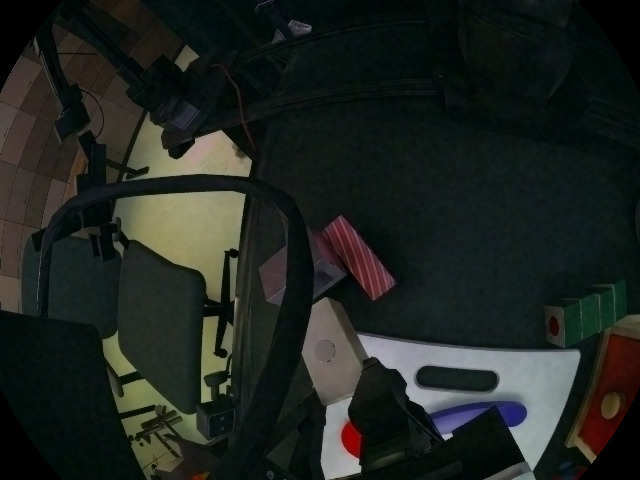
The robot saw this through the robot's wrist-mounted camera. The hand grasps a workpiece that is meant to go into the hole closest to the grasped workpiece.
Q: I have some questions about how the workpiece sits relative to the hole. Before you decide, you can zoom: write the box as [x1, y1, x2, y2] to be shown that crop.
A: [190, 230, 410, 450]
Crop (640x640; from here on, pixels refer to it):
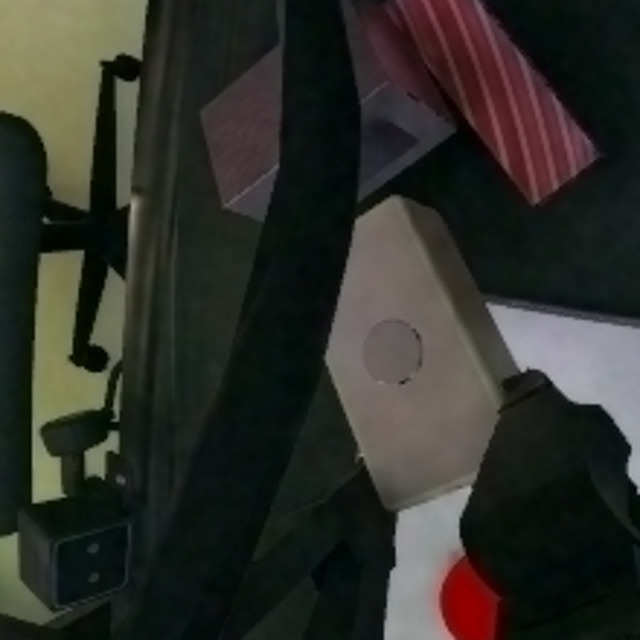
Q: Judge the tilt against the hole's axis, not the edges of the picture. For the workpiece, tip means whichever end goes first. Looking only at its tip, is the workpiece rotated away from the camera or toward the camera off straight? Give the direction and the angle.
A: Toward the camera, 4°
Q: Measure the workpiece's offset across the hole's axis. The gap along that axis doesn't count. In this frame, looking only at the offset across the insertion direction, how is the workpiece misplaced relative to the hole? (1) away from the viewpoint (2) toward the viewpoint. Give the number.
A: 1
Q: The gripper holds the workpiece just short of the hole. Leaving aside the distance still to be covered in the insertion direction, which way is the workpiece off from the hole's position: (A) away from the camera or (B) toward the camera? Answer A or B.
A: A
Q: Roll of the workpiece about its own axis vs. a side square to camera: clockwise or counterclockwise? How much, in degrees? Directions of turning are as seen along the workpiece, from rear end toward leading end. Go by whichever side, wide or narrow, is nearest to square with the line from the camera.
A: counterclockwise, 25 degrees
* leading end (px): (364, 233)
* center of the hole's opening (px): (347, 166)
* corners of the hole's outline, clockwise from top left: (271, 190), (375, 112), (421, 141), (323, 212)
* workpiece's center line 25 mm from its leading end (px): (398, 316)
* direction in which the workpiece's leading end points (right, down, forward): [-0.35, -0.70, 0.62]
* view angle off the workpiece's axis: 67 degrees
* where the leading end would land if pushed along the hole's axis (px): (340, 174)
